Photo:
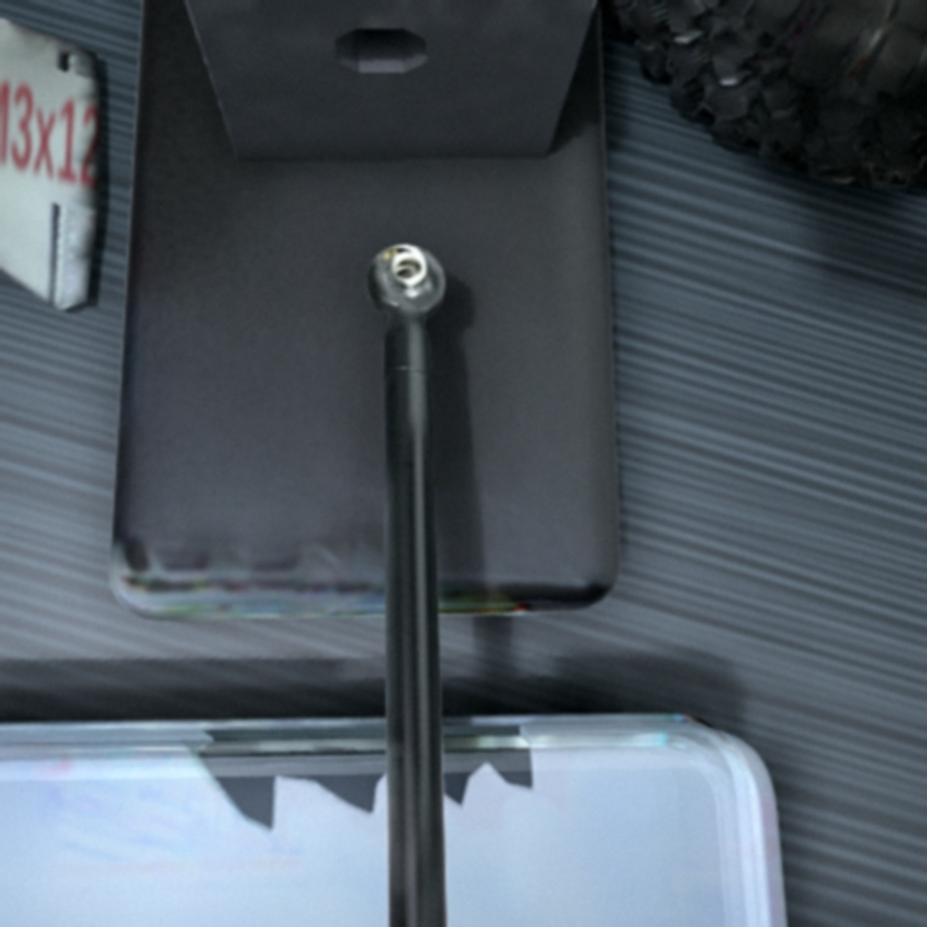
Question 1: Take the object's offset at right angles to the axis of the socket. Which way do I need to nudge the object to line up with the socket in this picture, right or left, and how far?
Left, 2.2 mm
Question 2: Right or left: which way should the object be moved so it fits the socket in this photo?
left
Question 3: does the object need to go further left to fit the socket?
yes
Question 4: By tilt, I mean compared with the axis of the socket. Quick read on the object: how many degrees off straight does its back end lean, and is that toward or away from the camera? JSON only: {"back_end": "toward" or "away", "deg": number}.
{"back_end": "toward", "deg": 11}
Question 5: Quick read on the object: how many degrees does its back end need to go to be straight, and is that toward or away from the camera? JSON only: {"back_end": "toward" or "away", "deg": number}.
{"back_end": "away", "deg": 11}
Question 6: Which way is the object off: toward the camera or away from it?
Away from the camera, 8.2 mm.
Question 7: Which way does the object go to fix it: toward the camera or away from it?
Toward the camera, 8.2 mm.
